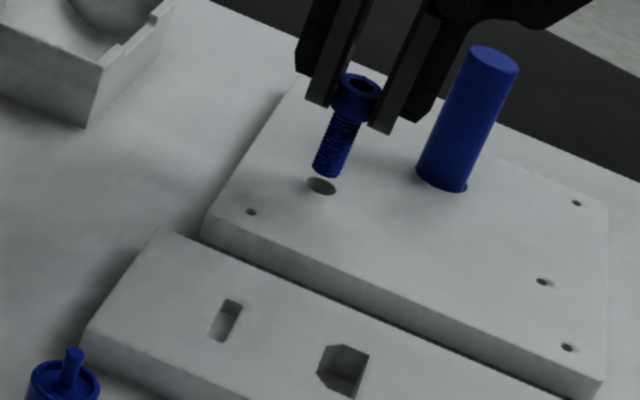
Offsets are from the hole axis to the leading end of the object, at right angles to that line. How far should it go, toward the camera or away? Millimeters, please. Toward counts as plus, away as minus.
-1.6 mm

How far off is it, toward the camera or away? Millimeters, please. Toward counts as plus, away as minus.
+1.6 mm
